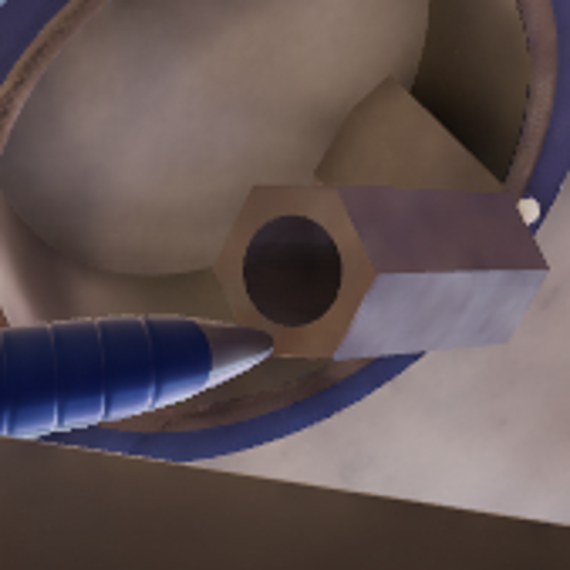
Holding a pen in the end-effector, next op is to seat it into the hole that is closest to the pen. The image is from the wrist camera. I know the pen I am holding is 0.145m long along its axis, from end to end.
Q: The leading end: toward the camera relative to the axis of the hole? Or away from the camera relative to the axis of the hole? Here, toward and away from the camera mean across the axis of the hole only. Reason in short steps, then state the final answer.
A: Leading end at (263,343), hole at (291,270)
Gap along the axis ≈ 2.7 mm
Pushed straight in, it lands at (277,342)
Its miss has a component of 17.7 px away from the camera
Scale that way ≈ 7.39 px/mm
Offset = 17.7 / 7.39 = 2.4 mm
=> away

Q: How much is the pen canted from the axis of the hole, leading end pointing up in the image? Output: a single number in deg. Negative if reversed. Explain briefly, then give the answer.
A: Leading end at (263,343)
30 mm back along its center line: (74,373)
If it were straight, that would be at (88,357)
The difference has a component of 15.9 px down in the image
At about 10.12 px/mm, that's 15.9 / 10.12 = 1.6 mm
Its rear end leans asin(1.6 / 30) = 3° that way, so its leading end points up in the image
=> +3

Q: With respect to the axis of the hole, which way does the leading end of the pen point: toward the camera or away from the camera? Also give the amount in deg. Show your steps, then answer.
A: Leading end at (263,343)
30 mm back along its center line: (74,373)
If it were straight, that would be at (88,357)
The difference has a component of 16.2 px away from the camera
At about 7.59 px/mm, that's 16.2 / 7.59 = 2.1 mm
Its rear end leans asin(2.1 / 30) = 4° that way, so its leading end points toward the camera
=> toward, 4 degrees

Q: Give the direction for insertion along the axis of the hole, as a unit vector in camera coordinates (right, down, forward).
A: [0.67, 0.01, 0.74]

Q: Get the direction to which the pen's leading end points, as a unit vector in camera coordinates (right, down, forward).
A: [0.72, -0.05, 0.69]
